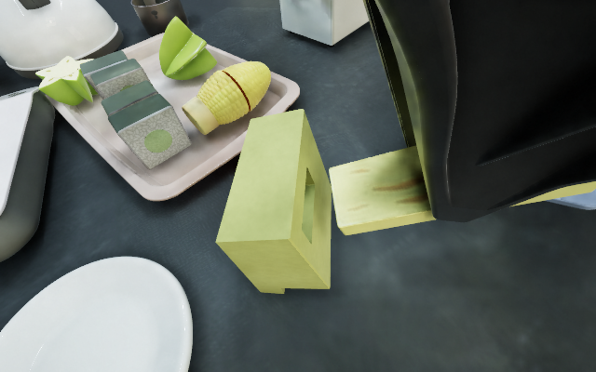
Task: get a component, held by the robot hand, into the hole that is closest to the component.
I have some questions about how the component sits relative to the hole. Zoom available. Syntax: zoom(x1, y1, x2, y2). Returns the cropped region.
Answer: zoom(280, 60, 500, 280)
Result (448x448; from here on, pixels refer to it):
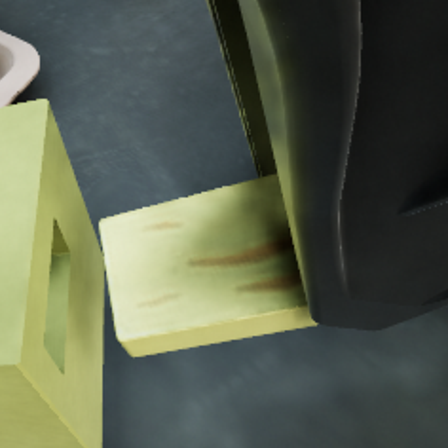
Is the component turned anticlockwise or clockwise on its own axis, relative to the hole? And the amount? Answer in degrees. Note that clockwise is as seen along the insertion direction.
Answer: 8° anticlockwise
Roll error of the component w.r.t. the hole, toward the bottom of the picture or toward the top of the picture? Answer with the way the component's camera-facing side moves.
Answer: down
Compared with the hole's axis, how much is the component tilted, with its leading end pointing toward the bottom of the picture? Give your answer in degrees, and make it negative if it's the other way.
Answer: +7
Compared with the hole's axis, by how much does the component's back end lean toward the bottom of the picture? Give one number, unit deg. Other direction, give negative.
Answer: -7
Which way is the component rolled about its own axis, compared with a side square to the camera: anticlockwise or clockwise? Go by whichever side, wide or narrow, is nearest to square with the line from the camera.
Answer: clockwise
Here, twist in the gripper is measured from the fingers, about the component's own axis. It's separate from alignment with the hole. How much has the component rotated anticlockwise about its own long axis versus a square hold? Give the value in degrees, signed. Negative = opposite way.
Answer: +8
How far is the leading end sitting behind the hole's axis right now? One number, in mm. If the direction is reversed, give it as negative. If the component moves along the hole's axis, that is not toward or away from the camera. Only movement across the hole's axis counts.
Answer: +6
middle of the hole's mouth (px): [58, 293]
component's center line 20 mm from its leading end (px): [221, 264]
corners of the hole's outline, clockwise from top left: [54, 215], [70, 253], [63, 376], [43, 346]
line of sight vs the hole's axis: 75°
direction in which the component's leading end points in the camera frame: [-0.93, 0.23, 0.29]
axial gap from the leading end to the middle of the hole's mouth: 9 mm
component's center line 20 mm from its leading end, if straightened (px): [223, 278]
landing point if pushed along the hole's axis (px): [66, 291]
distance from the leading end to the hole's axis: 6 mm
